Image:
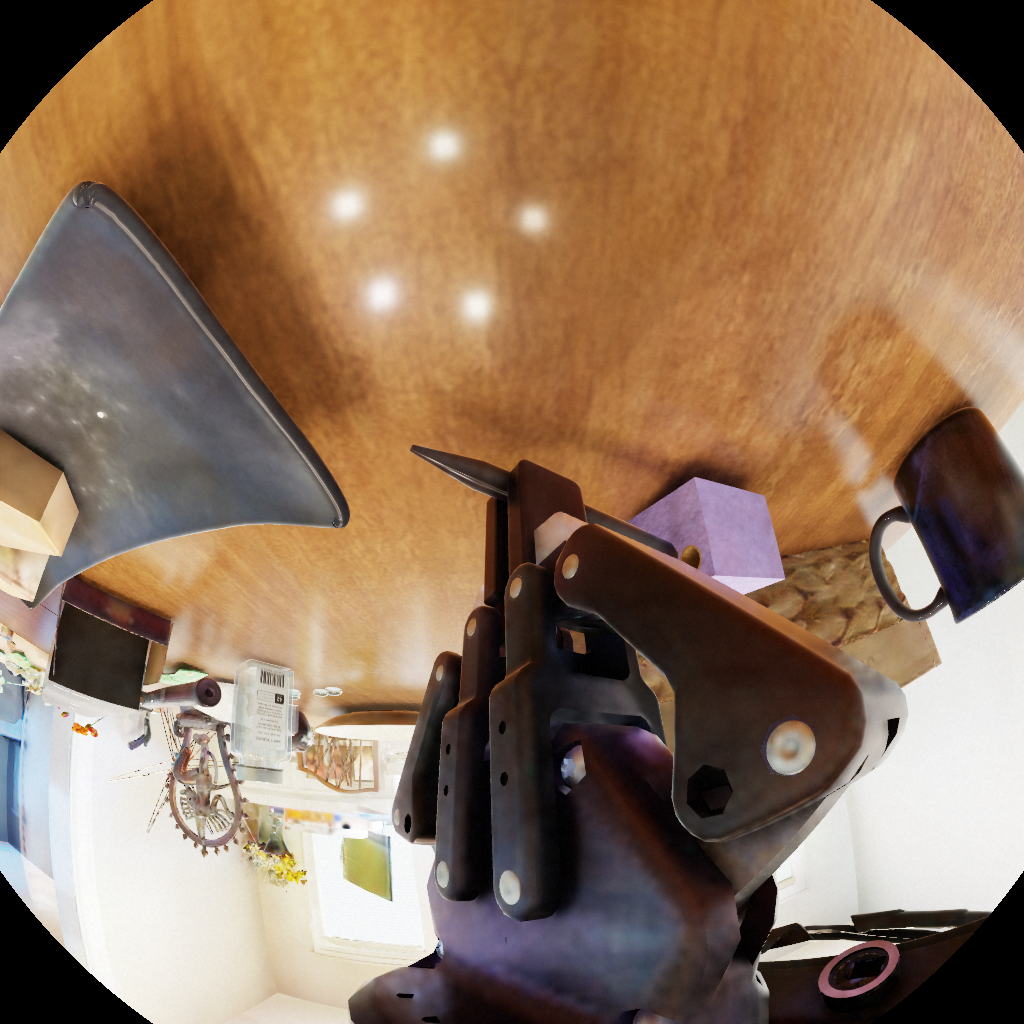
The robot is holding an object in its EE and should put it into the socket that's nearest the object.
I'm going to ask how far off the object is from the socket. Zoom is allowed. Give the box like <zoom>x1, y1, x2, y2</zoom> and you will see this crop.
<zoom>590, 480, 740, 630</zoom>
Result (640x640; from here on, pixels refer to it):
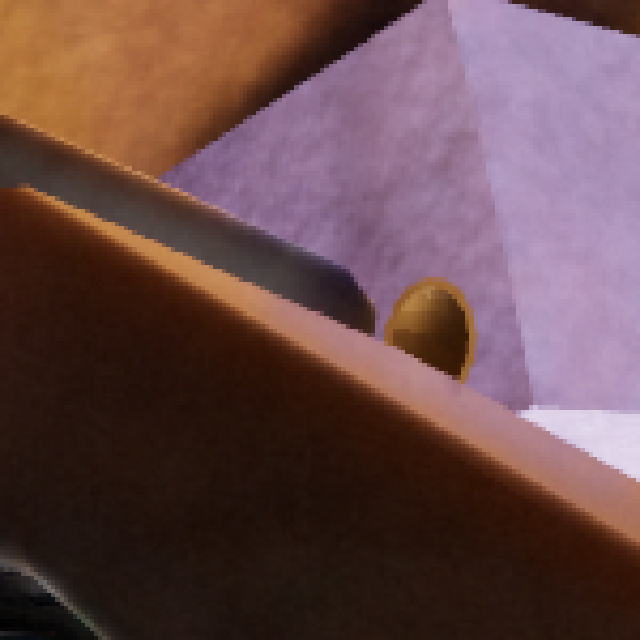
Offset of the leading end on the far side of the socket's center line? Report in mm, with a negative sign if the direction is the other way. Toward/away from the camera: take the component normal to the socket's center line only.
+6.9
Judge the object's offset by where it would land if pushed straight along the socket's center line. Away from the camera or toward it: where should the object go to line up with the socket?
Toward it
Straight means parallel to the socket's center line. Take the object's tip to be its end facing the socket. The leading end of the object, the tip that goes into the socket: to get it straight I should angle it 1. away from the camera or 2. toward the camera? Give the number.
2
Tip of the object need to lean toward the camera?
Yes
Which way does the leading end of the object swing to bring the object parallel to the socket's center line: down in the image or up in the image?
Up
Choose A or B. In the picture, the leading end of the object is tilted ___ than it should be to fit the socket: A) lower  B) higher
A
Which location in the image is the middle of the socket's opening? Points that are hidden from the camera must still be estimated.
x=428, y=343
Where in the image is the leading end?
x=355, y=324
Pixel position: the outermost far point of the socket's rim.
x=390, y=339
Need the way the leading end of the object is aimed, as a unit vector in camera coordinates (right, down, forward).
[0.86, 0.33, 0.40]
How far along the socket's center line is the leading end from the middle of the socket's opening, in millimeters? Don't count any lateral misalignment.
2.6 mm
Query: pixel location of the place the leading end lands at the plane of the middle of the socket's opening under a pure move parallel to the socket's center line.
x=375, y=326
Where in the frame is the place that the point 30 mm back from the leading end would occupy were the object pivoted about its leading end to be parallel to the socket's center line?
x=80, y=297
